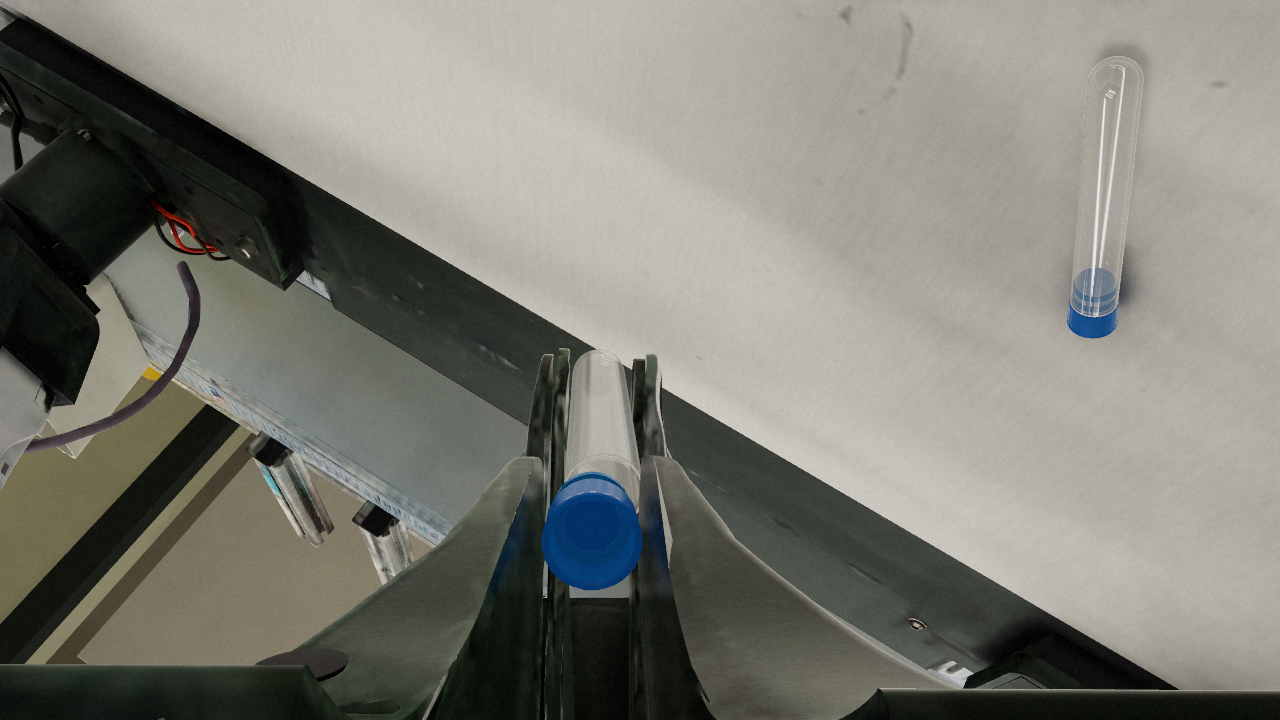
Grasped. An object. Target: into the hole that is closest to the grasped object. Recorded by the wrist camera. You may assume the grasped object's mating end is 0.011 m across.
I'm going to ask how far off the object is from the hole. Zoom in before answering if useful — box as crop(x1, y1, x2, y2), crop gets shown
crop(520, 430, 700, 610)
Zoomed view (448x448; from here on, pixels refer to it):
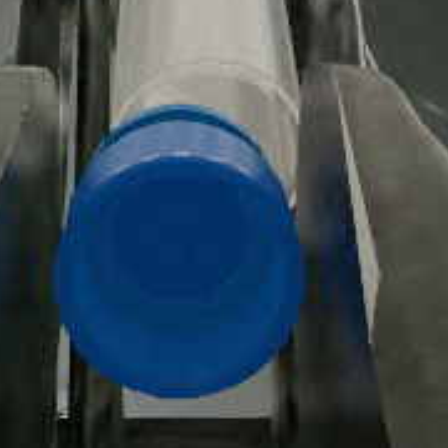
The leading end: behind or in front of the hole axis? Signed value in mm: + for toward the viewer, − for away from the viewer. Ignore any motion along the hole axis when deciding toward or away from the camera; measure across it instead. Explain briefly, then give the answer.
Leading end at (179, 189), hole at (209, 155)
Gap along the axis ≈ 4.6 mm
Pushed straight in, it lands at (178, 160)
Its miss has a component of 4.0 px away from the viewer
Scale that way ≈ 15.78 px/mm
Offset = 4.0 / 15.78 = 0.3 mm
=> -0.3
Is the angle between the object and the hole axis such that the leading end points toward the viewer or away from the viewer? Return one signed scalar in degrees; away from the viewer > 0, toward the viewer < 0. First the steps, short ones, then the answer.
Leading end at (179, 189)
10 mm back along its center line: (179, 240)
If it were straight, that would be at (180, 258)
The difference has a component of 17.2 px toward the viewer
At about 17.3 px/mm, that's 17.2 / 17.3 = 1.0 mm
Its tail end leans asin(1.0 / 10) = 6° that way, so its leading end points away from the viewer
=> 6
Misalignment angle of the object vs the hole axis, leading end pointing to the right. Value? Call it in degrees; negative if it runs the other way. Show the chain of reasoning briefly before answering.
Leading end at (179, 189)
10 mm back along its center line: (179, 240)
If it were straight, that would be at (180, 258)
The difference has a component of 0.1 px to the left
At about 18.55 px/mm, that's 0.1 / 18.55 = 0.0 mm
Its tail end leans asin(0.0 / 10) = 0° that way
=> 0
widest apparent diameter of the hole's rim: 190 px
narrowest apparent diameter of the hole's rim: 178 px
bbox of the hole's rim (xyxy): [114, 65, 303, 244]
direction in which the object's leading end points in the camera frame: [-0.05, -0.13, 0.99]
